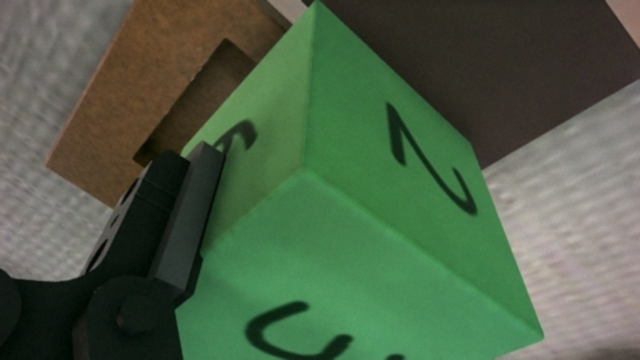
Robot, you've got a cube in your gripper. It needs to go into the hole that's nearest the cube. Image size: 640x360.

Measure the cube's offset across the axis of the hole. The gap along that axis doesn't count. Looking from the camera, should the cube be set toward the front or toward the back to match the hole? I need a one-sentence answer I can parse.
It should be set toward the back.
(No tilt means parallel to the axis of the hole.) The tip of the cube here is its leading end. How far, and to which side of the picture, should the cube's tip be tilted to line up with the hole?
8° to the right
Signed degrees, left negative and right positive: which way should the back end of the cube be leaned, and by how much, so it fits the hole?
-8°
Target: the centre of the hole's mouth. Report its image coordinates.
(252, 166)
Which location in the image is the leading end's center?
(324, 145)
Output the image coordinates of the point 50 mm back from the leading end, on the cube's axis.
(321, 275)
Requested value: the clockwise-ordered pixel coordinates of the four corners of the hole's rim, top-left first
(225, 36), (386, 174), (270, 253), (131, 159)
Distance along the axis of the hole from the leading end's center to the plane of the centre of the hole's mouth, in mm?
8 mm
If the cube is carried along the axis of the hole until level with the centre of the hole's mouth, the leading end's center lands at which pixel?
(328, 131)
